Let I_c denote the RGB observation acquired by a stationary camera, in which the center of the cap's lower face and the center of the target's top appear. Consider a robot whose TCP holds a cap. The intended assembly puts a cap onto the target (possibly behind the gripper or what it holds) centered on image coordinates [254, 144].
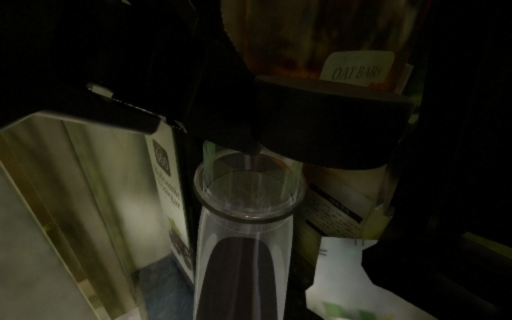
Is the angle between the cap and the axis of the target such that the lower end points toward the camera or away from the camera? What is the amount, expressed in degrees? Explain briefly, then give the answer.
Lower end at (316, 140)
10 mm back along its center line: (324, 105)
If it were straight, that would be at (325, 107)
The difference has a component of 2.0 px away from the camera
At about 1.25 px/mm, that's 2.0 / 1.25 = 1.6 mm
Its back end leans asin(1.6 / 10) = 9° that way, so its lower end points toward the camera
Answer: 9° toward
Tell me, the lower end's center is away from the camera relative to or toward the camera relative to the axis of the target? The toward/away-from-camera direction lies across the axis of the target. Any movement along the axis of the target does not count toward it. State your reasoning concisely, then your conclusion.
Lower end at (316, 140), target at (254, 144)
Gap along the axis ≈ 7.3 mm
Pushed straight on, it lands at (310, 161)
Its miss has a component of 6.7 px toward the camera
Scale that way ≈ 1.59 px/mm
Offset = 6.7 / 1.59 = 4.2 mm
Answer: toward
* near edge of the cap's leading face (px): (322, 168)
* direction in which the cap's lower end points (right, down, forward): [-0.11, 0.91, 0.41]
